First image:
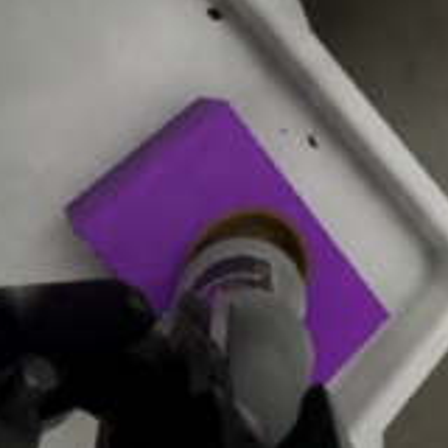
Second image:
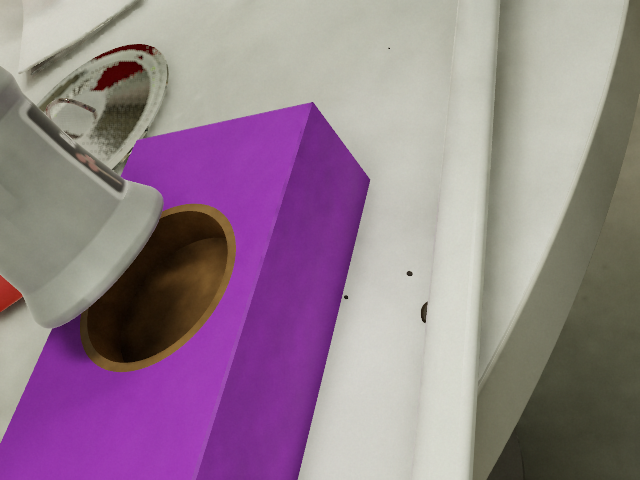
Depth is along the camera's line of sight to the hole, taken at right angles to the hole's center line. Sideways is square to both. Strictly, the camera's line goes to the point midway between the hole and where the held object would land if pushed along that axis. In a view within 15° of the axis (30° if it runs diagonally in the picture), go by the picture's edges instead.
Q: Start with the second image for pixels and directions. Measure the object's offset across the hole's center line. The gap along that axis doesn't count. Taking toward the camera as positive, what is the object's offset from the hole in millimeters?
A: -7.2 mm
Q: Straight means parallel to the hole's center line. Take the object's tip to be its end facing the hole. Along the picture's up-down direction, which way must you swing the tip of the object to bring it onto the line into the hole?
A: Upward
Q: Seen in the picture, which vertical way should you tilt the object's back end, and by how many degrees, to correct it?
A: Down, 2°
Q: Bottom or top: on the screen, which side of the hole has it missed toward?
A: bottom
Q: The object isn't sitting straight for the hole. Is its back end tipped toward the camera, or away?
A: Away
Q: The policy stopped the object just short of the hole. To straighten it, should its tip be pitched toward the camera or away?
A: Its tip should be pitched away from the camera.
